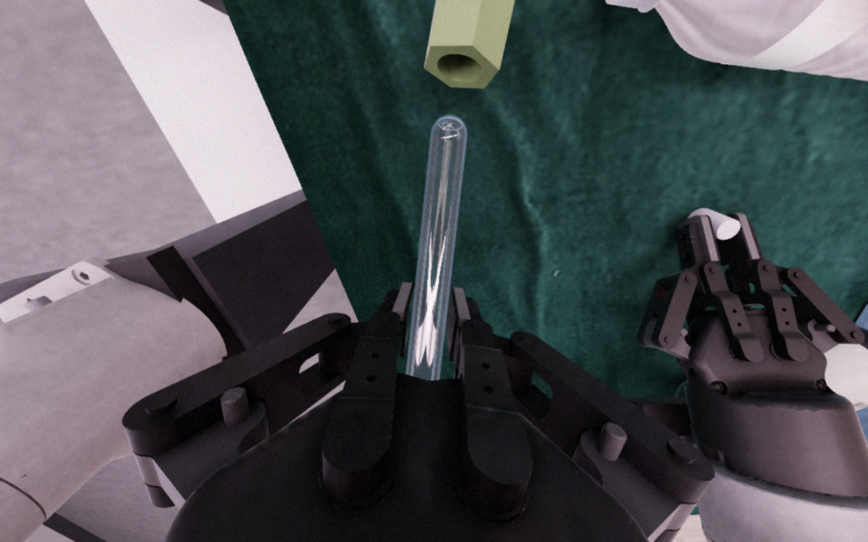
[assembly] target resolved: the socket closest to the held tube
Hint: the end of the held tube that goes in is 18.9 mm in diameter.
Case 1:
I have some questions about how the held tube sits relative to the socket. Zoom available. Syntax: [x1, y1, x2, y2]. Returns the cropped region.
[320, 0, 560, 240]
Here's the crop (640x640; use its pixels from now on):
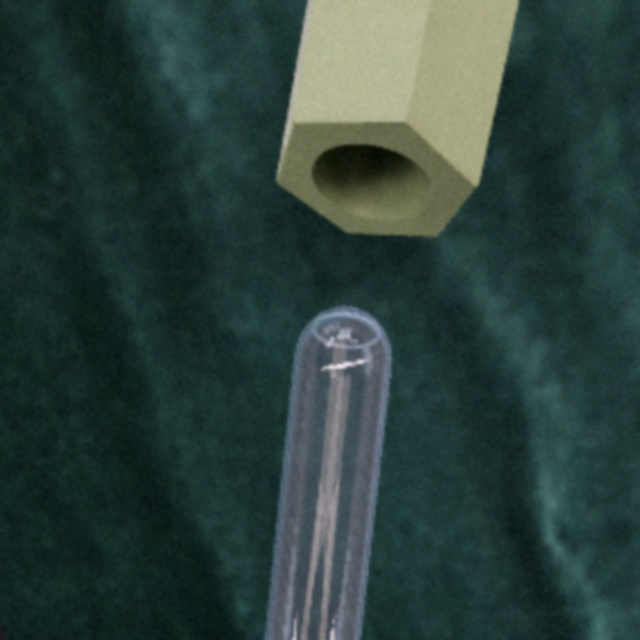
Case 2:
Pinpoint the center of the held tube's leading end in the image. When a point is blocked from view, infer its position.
(348, 312)
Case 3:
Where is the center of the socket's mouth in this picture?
(372, 185)
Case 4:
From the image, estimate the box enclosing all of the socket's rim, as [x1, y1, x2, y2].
[312, 143, 433, 220]
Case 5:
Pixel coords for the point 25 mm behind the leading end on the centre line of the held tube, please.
(333, 444)
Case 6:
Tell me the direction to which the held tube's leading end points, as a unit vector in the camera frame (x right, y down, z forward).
[0.11, -0.99, -0.06]
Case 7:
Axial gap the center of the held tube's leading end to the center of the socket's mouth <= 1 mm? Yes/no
No
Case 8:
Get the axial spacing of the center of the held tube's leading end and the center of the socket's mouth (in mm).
22 mm
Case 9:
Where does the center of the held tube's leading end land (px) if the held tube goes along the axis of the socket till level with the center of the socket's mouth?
(372, 190)
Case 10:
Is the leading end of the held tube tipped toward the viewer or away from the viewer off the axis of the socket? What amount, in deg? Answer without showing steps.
Away, 5.6°
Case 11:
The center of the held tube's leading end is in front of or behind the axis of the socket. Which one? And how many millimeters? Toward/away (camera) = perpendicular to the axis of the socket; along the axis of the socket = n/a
Behind, 2 mm
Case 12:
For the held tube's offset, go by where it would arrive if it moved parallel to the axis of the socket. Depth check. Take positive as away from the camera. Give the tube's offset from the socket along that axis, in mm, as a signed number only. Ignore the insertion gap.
+2
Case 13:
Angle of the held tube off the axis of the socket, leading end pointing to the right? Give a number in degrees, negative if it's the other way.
-5.1
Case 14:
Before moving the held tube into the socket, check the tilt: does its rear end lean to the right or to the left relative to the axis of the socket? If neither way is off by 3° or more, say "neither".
Right
